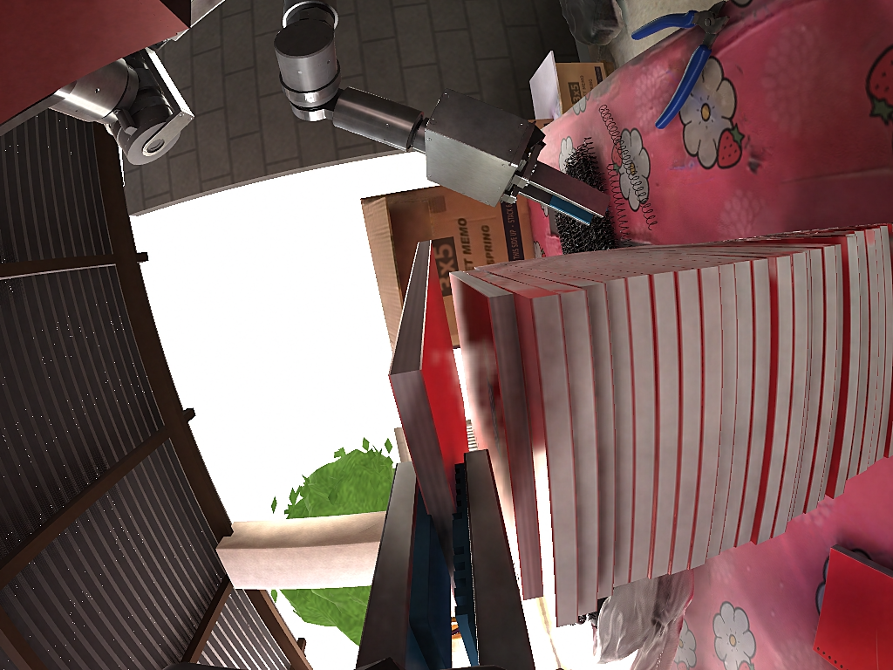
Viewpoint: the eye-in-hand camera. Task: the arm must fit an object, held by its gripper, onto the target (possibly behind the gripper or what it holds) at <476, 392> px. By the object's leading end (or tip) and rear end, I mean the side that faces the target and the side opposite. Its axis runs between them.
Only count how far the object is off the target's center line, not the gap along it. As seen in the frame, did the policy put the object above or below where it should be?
Above

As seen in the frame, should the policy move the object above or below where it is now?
Below

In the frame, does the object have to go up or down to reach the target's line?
It has to go down in the frame.

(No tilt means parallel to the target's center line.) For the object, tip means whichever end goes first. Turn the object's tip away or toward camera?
away

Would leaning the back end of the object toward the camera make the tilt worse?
No
